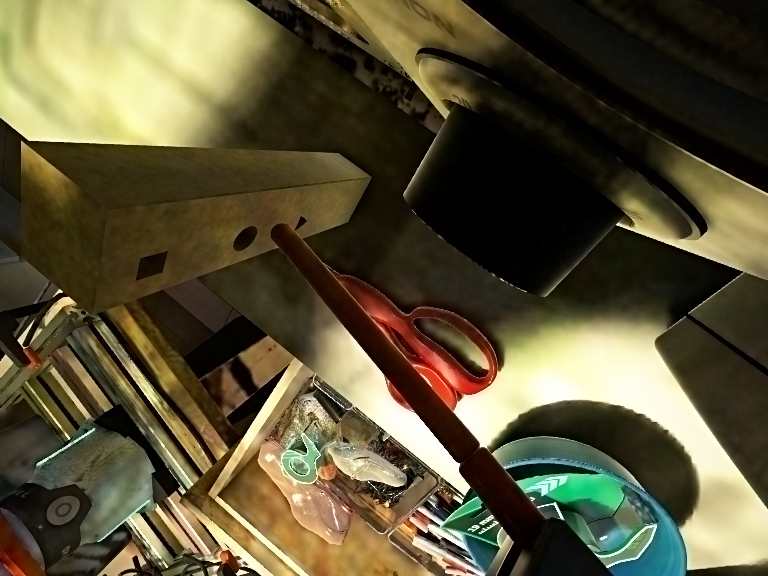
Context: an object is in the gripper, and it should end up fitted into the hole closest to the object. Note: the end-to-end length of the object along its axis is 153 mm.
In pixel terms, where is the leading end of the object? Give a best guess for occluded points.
(279, 230)
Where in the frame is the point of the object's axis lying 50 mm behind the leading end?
(356, 322)
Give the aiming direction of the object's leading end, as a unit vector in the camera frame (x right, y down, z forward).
[-0.63, -0.69, 0.36]
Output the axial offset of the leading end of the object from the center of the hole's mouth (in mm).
8.3 mm
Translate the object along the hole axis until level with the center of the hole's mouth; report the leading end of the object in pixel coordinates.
(262, 217)
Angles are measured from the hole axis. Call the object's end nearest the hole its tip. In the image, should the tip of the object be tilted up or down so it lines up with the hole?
down
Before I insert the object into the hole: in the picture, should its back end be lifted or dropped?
Lifted
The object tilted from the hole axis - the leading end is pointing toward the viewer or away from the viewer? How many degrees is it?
away, 15°
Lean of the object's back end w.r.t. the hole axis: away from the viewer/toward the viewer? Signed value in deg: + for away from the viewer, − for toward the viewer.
-15
